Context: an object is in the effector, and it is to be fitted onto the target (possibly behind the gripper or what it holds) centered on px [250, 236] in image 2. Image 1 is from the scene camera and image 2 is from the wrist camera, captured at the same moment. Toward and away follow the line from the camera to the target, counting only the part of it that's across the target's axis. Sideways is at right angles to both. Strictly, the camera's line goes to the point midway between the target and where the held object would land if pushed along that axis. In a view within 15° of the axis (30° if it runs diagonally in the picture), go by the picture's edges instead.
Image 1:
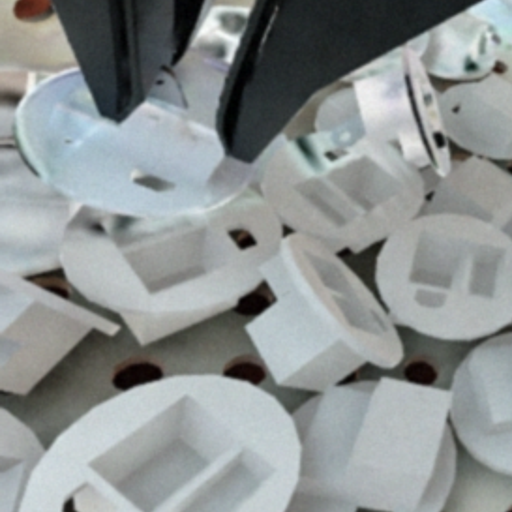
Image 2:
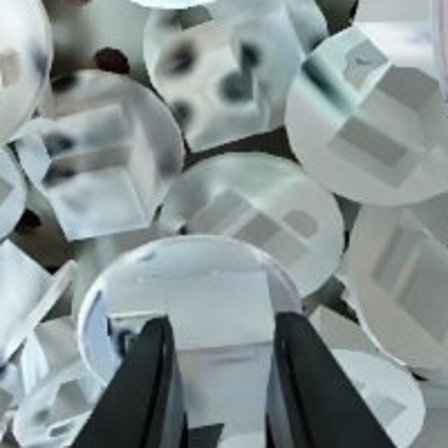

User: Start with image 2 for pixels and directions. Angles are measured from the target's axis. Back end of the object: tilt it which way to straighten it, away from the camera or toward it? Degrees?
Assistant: Away from the camera, 3°
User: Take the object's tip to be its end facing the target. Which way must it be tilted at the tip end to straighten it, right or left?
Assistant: right
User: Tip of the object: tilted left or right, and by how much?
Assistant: Left by 12°
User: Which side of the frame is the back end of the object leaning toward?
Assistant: Right
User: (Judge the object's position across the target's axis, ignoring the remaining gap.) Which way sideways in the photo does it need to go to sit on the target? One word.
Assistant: right
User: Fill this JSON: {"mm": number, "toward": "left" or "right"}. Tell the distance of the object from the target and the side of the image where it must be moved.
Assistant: {"mm": 7, "toward": "right"}
